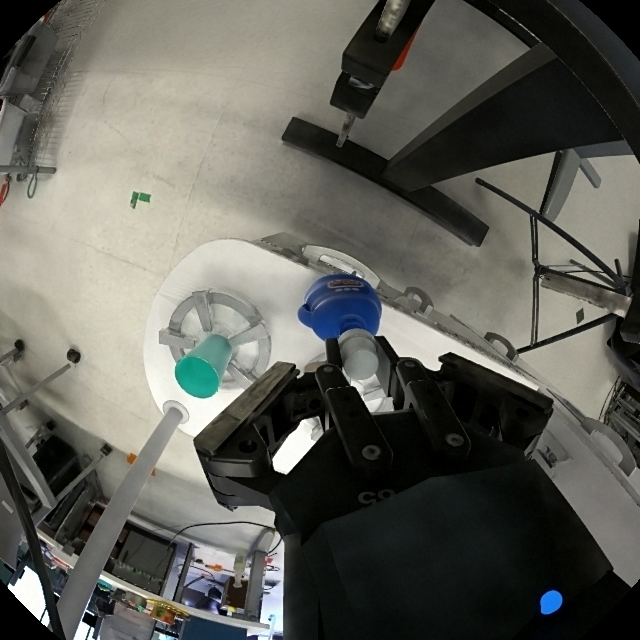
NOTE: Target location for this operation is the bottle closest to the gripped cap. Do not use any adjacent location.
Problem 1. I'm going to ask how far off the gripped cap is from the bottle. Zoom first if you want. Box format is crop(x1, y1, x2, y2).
crop(310, 280, 420, 390)
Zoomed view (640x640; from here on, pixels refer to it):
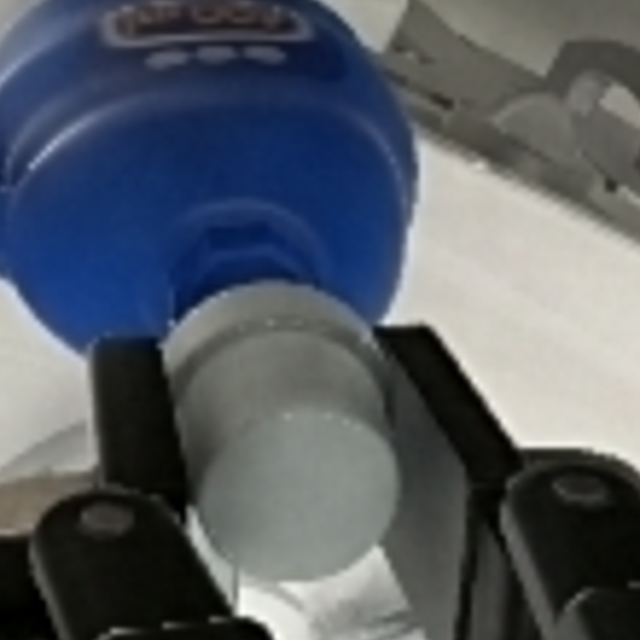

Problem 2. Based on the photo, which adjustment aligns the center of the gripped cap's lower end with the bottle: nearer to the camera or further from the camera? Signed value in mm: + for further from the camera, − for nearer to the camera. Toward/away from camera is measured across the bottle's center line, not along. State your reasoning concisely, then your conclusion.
Leading end at [266, 390], bottle at [248, 316]
Gap along the axis ≈ 33.3 mm
Pushed straight on, it lands at [232, 275]
Its miss has a component of 43.8 px nearer to the camera
Scale that way ≈ 7.43 px/mm
Offset = 43.8 / 7.43 = 5.9 mm
=> 5.9
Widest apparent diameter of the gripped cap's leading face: 237 px
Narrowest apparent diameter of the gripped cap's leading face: 212 px
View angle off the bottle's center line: 24 degrees
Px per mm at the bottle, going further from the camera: 7.3
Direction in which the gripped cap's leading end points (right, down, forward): [-0.01, -0.34, 0.94]
